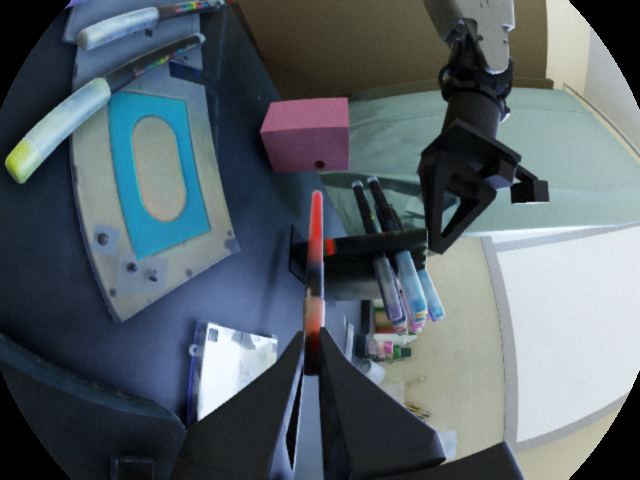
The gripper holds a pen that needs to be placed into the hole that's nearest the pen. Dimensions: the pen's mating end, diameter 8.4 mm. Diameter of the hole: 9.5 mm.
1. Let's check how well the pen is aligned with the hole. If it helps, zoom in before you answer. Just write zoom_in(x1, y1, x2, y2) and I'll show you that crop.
zoom_in(260, 140, 360, 240)
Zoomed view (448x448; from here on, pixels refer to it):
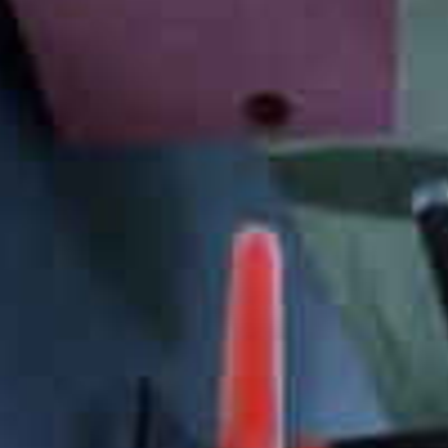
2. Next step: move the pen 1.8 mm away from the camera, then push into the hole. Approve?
Not yet. Swing the pen's rear end 14 degrees away from the camera, pivoting on its leading end. Then make that move, and guide it straight in.
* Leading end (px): (256, 237)
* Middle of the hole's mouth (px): (266, 110)
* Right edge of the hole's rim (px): (291, 112)
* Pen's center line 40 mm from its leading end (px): (250, 408)
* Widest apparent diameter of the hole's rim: 49 px
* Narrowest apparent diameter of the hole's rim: 33 px
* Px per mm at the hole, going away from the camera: 3.6
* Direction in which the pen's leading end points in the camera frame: [0.01, -0.76, 0.65]
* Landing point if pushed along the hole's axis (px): (265, 103)
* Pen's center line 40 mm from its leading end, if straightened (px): (241, 446)
